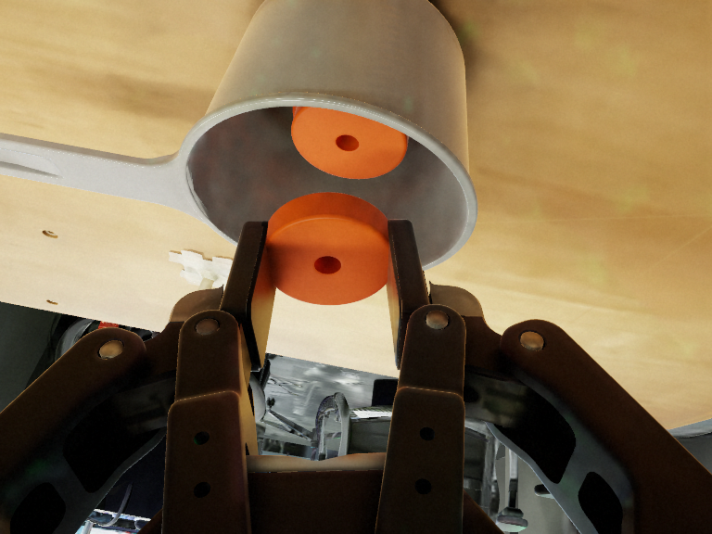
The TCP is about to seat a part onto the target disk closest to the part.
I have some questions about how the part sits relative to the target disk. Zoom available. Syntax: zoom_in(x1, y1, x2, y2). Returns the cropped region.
zoom_in(190, 60, 470, 340)
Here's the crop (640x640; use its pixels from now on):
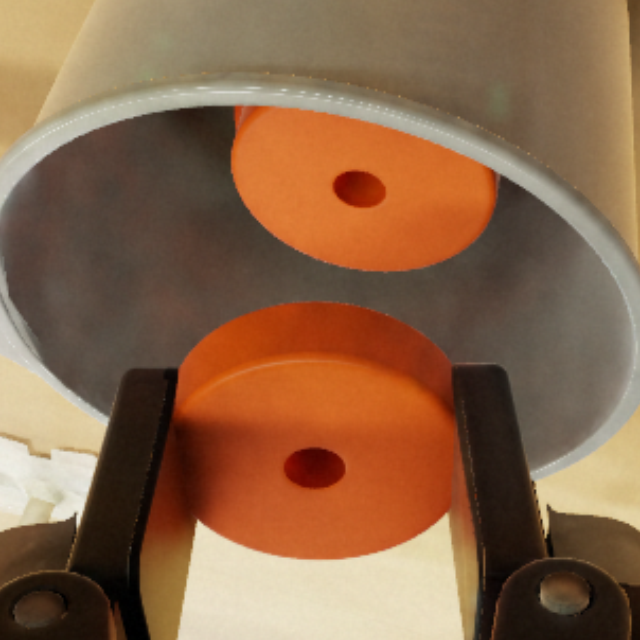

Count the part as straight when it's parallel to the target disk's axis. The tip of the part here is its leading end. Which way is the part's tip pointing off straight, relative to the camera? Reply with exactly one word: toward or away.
away

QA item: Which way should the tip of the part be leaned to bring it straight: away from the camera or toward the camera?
The tip should be leaned 14° toward the camera.

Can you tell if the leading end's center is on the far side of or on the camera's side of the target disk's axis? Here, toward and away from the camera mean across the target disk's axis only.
Far side

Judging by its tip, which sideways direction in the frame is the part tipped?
Left

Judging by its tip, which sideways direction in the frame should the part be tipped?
Right

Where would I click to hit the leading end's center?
(318, 411)

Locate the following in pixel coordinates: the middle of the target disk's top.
(362, 189)

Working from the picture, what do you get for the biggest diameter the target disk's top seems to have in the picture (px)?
271

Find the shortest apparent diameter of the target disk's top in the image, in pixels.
183

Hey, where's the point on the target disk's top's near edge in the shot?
(381, 90)

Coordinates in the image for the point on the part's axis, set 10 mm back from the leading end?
(317, 470)

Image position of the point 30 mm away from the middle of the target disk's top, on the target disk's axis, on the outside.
(327, 370)

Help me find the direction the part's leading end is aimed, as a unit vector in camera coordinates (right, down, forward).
[-0.02, -0.75, 0.66]

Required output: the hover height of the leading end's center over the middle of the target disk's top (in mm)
34.5

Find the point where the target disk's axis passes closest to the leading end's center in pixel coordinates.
(321, 400)

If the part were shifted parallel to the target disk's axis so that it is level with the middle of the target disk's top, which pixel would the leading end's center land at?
(359, 201)

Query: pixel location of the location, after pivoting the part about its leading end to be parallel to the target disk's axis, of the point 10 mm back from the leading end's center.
(305, 480)

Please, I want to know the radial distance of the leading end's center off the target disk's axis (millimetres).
2.5
